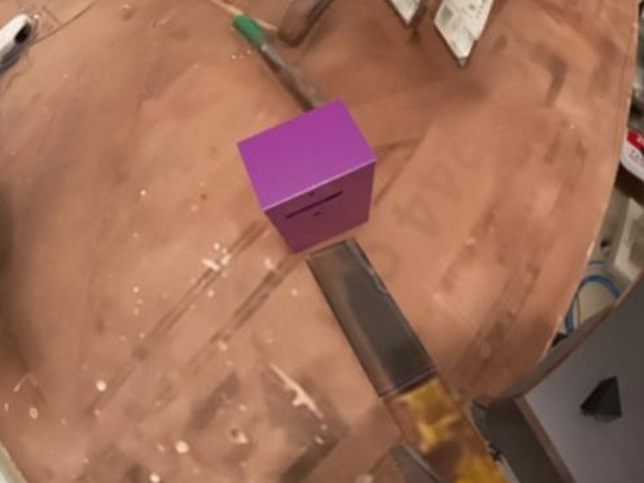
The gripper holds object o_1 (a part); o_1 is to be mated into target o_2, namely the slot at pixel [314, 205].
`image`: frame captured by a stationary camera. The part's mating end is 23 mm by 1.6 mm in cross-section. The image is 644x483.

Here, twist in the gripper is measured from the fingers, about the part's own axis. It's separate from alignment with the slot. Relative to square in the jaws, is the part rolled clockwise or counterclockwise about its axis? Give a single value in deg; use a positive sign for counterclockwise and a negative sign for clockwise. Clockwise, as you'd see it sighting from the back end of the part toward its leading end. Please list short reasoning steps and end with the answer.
Across its leading end, its midline runs from (303, 255) to (353, 237)
Square in the fingers, that would run from (303, 257) to (353, 235)
So it's rolled about 7° clockwise
=> -7

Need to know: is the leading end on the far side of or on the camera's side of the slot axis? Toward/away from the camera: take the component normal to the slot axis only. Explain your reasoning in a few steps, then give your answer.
Leading end at (329, 246), slot at (314, 205)
Gap along the axis ≈ 16.0 mm
Pushed straight in, it lands at (313, 212)
Its miss has a component of 6.8 px away from the camera
Scale that way ≈ 0.82 px/mm
Offset = 6.8 / 0.82 = 8.3 mm
=> far side

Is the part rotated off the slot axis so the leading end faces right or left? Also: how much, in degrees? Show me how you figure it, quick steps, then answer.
Leading end at (329, 246)
50 mm back along its center line: (391, 352)
If it were straight, that would be at (382, 358)
The difference has a component of 10.2 px right
At about 2.75 px/mm, that's 10.2 / 2.75 = 3.7 mm
Its back end leans asin(3.7 / 50) = 4° that way, so its leading end points left
=> 4 degrees left

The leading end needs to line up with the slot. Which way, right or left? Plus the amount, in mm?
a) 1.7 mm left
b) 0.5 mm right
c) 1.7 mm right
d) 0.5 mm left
c

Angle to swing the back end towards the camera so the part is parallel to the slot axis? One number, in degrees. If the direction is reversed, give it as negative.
-16

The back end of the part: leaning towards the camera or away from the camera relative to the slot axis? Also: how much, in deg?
16 degrees towards

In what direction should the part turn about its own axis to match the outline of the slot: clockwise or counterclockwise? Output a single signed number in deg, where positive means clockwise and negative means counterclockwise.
-16

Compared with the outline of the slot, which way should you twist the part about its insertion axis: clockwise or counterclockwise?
Twist it counterclockwise.
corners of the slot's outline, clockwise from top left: (284, 216), (342, 190), (342, 193), (286, 219)
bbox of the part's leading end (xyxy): [303, 236, 353, 256]
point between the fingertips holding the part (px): (446, 440)
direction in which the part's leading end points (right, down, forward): [-0.41, -0.65, 0.64]
